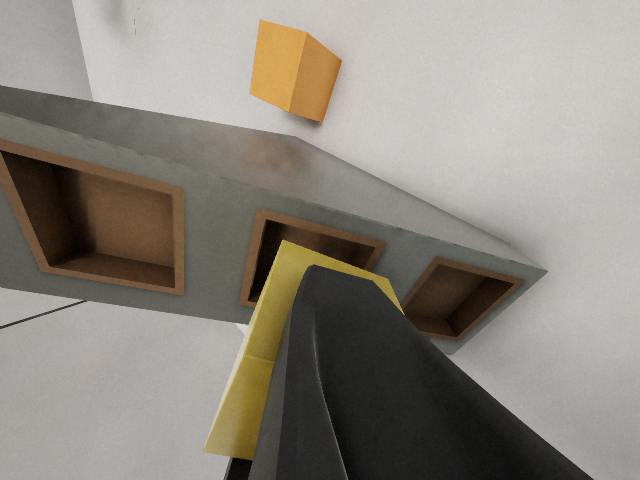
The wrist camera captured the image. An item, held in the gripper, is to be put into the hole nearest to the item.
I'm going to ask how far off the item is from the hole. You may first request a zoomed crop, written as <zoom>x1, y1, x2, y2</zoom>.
<zoom>190, 130, 470, 410</zoom>
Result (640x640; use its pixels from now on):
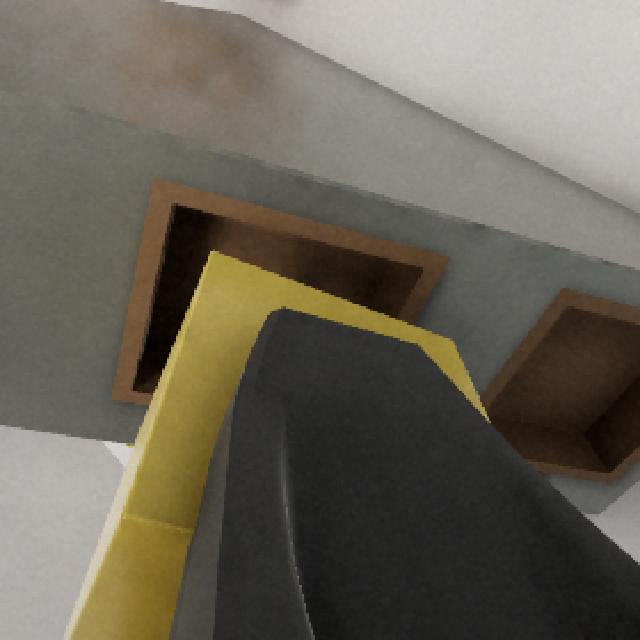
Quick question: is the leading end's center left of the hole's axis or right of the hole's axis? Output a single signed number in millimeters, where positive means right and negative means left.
3.1
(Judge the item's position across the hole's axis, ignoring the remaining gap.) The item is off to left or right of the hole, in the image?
Right
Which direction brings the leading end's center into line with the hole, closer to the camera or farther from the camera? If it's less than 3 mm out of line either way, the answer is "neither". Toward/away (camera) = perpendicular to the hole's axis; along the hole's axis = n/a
neither
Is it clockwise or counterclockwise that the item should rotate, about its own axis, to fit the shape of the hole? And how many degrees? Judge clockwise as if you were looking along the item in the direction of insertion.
Counterclockwise, 5°
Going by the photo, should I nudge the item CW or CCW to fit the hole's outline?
Nudge it 5° CCW.
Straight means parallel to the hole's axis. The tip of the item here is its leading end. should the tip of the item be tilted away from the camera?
no
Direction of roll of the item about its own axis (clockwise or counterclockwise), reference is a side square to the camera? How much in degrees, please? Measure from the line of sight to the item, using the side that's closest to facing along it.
Clockwise, 22°
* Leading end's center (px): (287, 388)
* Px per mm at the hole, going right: 5.3
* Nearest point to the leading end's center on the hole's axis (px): (268, 387)
